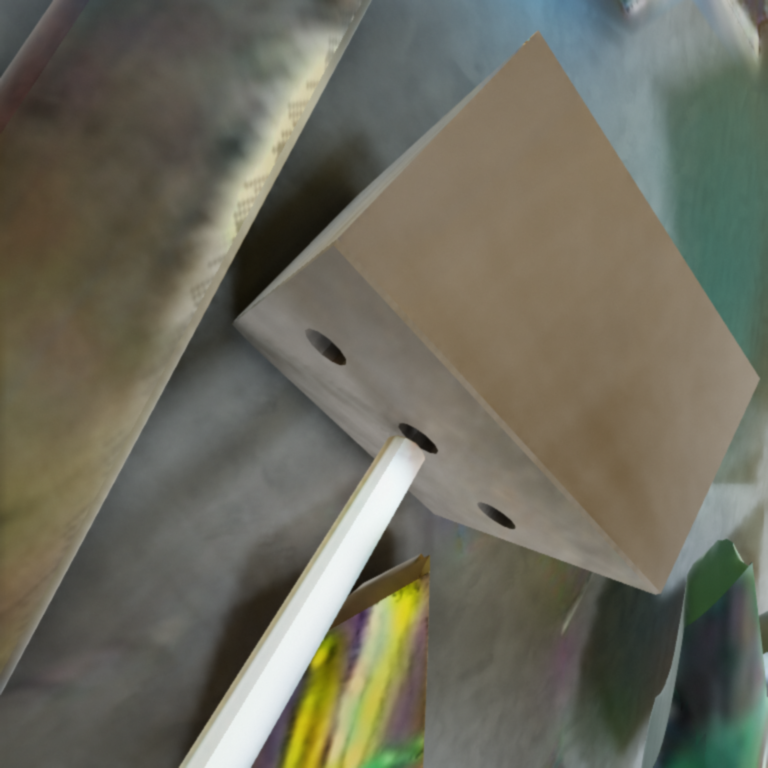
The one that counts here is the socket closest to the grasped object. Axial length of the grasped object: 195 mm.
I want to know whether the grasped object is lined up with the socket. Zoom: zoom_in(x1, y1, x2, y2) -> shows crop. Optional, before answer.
zoom_in(280, 380, 500, 600)
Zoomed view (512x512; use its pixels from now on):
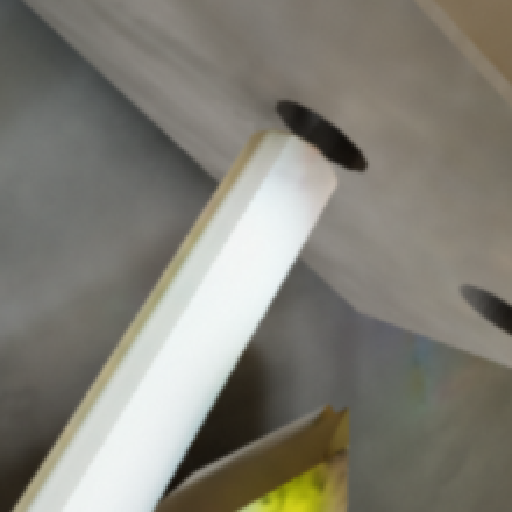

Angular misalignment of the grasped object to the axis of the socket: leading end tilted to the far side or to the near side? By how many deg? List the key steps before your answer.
If it were straight, the grasped object would be seen about 75° from end-on
It's seen about 62° from end-on
Its tail end leans 75 - 62 = 13° to the near side, so its leading end points to the far side
Answer: Far side, 13°

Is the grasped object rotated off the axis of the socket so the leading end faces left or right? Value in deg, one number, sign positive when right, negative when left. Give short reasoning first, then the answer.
Leading end at (296, 156)
20 mm back along its center line: (166, 372)
If it were straight, that would be at (141, 367)
The difference has a component of 23.3 px right
At about 13.95 px/mm, that's 23.3 / 13.95 = 1.7 mm
Its tail end leans asin(1.7 / 20) = 5° that way, so its leading end points left
Answer: -5

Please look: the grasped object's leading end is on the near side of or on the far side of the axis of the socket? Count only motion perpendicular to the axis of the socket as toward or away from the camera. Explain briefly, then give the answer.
Leading end at (296, 156), socket at (320, 136)
Gap along the axis ≈ 1.7 mm
Pushed straight in, it lands at (307, 140)
Its miss has a component of 11.3 px to the far side
Scale that way ≈ 3.57 px/mm
Offset = 11.3 / 3.57 = 3.2 mm
Answer: Far side

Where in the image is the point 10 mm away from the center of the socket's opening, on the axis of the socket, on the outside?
(245, 239)

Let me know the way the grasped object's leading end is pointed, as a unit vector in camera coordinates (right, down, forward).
[0.48, -0.69, 0.54]
